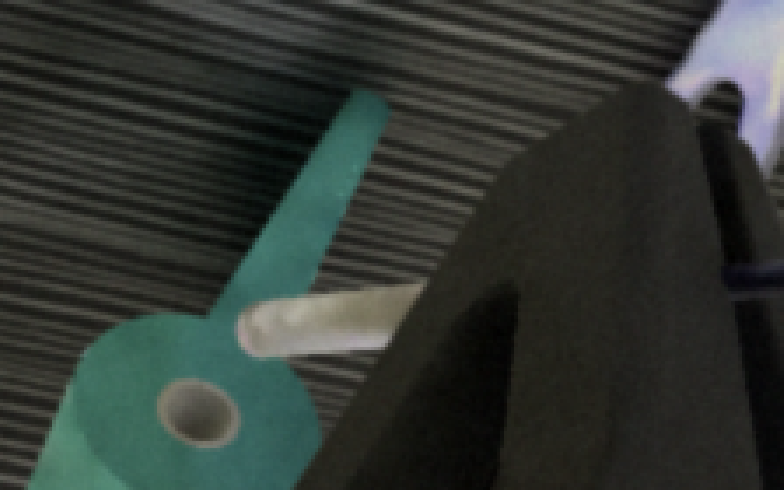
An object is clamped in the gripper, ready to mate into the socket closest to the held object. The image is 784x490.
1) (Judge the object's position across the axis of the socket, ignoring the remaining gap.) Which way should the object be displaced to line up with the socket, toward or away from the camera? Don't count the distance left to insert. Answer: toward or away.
toward
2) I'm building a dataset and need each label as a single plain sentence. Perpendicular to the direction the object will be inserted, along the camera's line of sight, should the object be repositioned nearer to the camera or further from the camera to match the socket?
It should be repositioned nearer to the camera.
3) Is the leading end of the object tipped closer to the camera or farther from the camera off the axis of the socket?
farther
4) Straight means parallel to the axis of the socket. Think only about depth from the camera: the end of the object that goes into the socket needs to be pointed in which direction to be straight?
Toward the camera
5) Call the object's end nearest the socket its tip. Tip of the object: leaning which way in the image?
Left
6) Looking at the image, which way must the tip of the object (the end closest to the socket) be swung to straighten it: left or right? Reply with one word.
right
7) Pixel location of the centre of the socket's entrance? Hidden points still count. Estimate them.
(199, 412)
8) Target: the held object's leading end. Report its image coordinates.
(259, 329)
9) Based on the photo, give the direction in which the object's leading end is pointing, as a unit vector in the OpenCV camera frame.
[-0.44, 0.13, 0.89]
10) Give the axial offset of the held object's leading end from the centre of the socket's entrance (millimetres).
9.4
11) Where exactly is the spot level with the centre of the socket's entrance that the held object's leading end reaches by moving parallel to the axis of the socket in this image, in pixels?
(222, 406)
